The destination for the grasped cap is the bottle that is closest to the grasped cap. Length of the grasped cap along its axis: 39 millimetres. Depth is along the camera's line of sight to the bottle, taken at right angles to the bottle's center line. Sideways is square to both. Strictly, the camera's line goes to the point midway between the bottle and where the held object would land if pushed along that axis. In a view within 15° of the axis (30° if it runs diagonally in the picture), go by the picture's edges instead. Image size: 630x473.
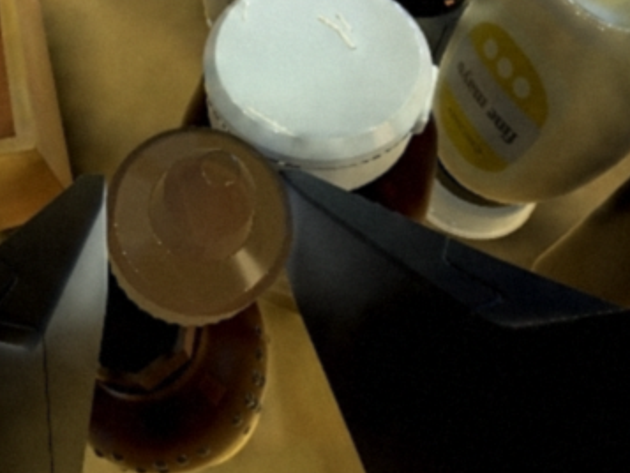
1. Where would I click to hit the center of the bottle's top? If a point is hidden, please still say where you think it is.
(126, 308)
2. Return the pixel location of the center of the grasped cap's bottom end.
(189, 235)
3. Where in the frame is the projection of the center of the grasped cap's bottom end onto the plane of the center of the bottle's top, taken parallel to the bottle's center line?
(193, 247)
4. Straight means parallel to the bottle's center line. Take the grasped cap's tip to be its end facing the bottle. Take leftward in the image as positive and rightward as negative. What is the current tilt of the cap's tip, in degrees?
7°
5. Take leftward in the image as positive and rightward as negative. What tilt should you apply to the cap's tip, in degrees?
-7°
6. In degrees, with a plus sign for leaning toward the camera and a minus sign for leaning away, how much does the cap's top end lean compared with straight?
+10°
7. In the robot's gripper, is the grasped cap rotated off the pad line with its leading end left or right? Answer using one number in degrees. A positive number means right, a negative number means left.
0
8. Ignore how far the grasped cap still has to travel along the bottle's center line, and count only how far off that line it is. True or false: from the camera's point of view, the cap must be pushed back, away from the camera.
False
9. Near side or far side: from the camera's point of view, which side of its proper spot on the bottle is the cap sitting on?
Far side
